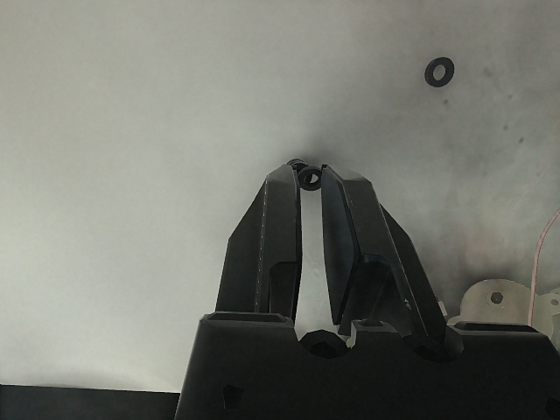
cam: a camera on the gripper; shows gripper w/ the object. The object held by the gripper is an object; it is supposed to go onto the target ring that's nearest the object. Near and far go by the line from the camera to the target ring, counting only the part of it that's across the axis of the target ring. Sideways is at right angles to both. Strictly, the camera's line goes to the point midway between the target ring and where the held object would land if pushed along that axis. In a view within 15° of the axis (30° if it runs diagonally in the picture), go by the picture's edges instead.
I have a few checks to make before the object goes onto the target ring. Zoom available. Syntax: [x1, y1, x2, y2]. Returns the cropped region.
[260, 130, 360, 230]
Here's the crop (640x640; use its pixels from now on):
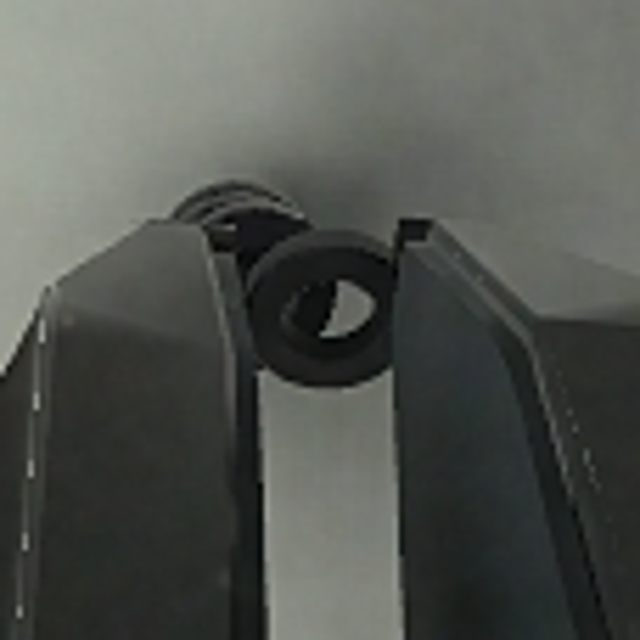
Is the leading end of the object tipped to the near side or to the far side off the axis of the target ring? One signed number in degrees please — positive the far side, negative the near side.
-14.1
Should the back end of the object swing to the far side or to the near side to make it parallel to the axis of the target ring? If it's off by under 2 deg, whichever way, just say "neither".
Near side
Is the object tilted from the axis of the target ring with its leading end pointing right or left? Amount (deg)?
Right, 10.9 deg
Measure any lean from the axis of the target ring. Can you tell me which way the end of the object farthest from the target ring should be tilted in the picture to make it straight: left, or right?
Right
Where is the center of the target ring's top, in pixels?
(254, 292)
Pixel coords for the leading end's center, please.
(328, 299)
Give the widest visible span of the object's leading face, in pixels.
175 px
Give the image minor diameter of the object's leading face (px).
144 px
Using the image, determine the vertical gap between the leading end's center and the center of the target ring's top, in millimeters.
3.0 mm
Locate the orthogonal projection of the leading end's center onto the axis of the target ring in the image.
(260, 309)
